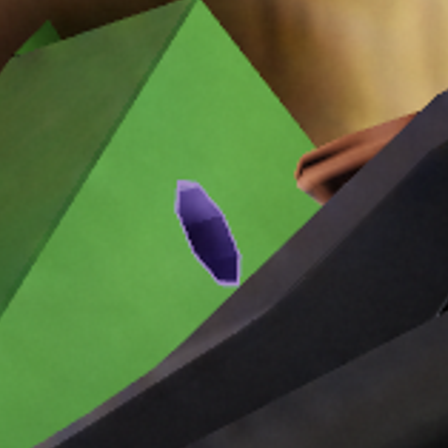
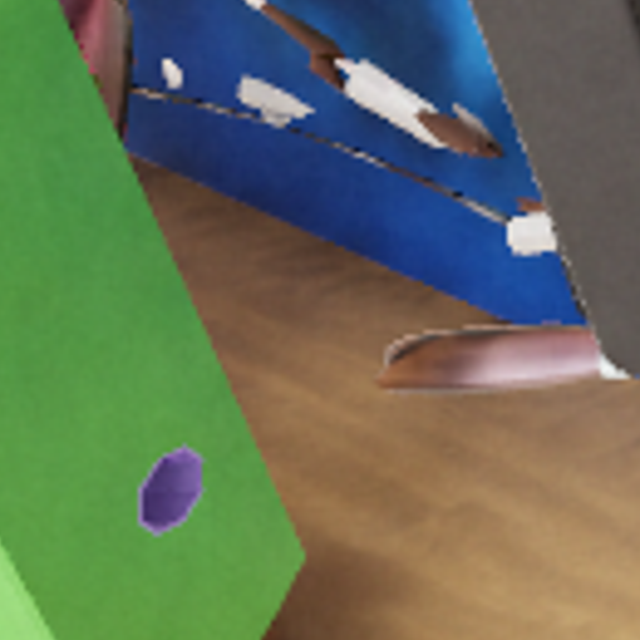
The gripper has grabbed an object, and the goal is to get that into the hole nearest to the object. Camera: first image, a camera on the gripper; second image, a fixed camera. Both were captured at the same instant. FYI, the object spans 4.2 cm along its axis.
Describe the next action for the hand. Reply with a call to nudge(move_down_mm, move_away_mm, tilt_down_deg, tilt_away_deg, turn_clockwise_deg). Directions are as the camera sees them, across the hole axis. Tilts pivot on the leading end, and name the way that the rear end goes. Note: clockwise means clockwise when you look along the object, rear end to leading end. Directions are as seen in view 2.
nudge(7.9, -0.3, 0, -5, 0)
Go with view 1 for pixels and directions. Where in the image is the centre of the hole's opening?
[208, 233]
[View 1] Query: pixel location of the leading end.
[312, 206]
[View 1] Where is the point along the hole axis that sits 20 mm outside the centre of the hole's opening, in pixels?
[409, 181]
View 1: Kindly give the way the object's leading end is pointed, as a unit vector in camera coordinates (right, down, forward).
[-0.80, 0.35, 0.49]
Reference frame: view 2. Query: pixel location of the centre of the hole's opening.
[171, 490]
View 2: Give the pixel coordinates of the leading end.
[376, 365]
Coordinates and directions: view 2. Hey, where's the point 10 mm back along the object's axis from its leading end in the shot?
[514, 356]
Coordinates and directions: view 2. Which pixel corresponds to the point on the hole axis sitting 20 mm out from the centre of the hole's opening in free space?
[425, 478]
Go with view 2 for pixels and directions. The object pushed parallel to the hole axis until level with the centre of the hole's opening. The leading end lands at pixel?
[163, 378]
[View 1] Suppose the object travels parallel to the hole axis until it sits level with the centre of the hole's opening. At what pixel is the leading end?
[140, 250]
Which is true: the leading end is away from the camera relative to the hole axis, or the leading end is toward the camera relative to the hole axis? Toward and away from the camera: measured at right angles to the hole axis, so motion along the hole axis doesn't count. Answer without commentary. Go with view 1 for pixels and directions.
Toward
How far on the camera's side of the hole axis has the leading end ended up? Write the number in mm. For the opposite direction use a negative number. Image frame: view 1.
7.9
